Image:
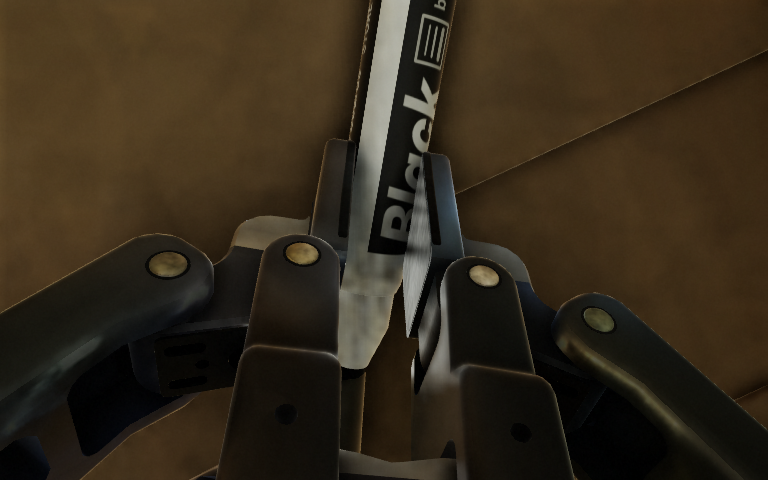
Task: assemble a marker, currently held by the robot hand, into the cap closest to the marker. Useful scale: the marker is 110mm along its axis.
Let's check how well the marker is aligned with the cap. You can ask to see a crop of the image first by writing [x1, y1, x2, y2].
[160, 170, 470, 480]
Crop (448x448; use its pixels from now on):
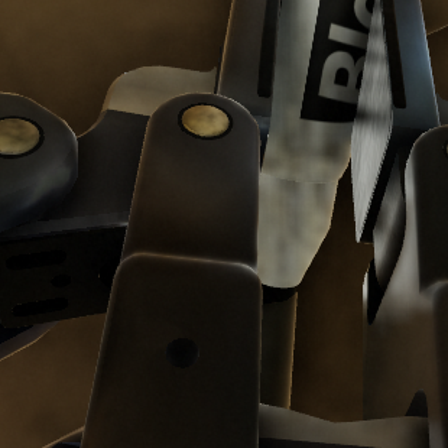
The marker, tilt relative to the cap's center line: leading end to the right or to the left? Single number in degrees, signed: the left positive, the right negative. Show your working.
Leading end at (276, 277)
30 mm back along its center line: (306, 99)
If it were straight, that would be at (303, 98)
The difference has a component of 3.0 px to the right
At about 6.33 px/mm, that's 3.0 / 6.33 = 0.5 mm
Its rear end leans asin(0.5 / 30) = 1° that way, so its leading end points to the left
So: +1
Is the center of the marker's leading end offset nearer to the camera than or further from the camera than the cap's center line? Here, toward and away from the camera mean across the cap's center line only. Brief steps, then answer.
Leading end at (276, 277), cap at (252, 285)
Gap along the axis ≈ 3.2 mm
Pushed straight in, it lands at (273, 295)
Its miss has a component of 6.7 px nearer to the camera
Scale that way ≈ 2.38 px/mm
Offset = 6.7 / 2.38 = 2.8 mm
So: nearer
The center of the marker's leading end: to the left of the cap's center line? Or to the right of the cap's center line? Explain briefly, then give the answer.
Leading end at (276, 277), cap at (252, 285)
Gap along the axis ≈ 3.2 mm
Pushed straight in, it lands at (273, 295)
Its miss has a component of 22.3 px to the right
Scale that way ≈ 6.02 px/mm
Offset = 22.3 / 6.02 = 3.7 mm
So: right
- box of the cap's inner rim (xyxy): [208, 269, 295, 304]
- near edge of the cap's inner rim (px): (248, 303)
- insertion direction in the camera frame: [-0.15, 0.98, 0.16]
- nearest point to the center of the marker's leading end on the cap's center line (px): (254, 268)
